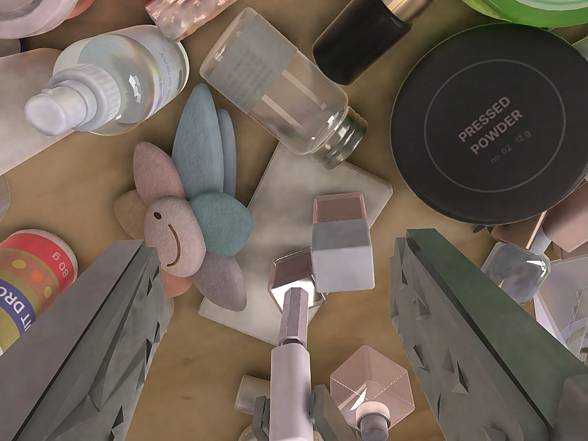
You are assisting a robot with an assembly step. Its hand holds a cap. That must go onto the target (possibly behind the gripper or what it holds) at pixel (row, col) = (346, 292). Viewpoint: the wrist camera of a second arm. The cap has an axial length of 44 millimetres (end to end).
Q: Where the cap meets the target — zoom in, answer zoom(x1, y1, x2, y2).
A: zoom(200, 261, 380, 441)
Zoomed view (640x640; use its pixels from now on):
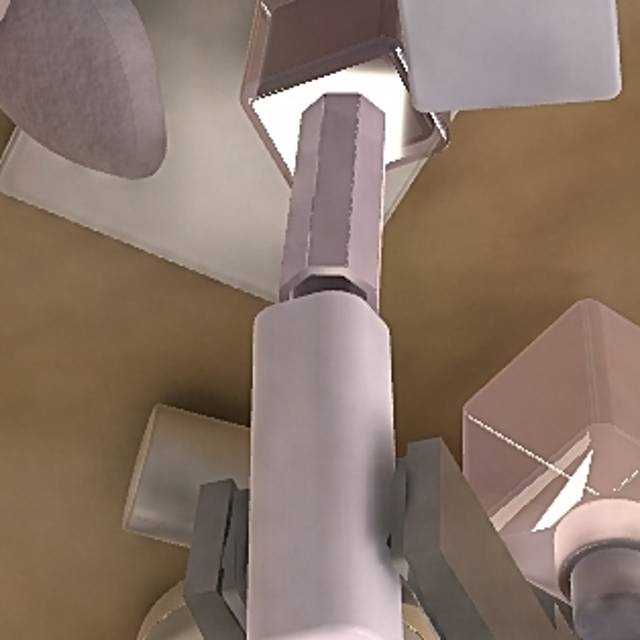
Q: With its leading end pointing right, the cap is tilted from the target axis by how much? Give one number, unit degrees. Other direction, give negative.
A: -5.4
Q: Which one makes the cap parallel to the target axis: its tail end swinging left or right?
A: left
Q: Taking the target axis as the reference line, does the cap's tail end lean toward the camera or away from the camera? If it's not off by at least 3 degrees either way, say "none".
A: away
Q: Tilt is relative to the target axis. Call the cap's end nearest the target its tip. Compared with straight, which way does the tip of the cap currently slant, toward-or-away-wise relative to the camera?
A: Toward the camera
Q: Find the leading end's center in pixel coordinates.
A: [322, 326]
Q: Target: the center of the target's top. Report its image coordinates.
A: [328, 304]
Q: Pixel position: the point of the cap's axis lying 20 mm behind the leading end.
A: [323, 469]
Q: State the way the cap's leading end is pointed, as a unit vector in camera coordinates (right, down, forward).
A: [-0.02, -0.68, 0.73]
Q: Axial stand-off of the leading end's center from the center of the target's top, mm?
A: 4.1 mm
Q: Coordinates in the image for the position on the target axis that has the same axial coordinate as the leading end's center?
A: [326, 326]
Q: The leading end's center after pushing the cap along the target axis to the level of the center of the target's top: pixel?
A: [324, 304]
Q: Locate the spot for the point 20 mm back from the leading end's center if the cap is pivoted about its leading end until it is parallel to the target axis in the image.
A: [310, 442]
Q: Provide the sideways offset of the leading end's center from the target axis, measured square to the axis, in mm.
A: 0.6
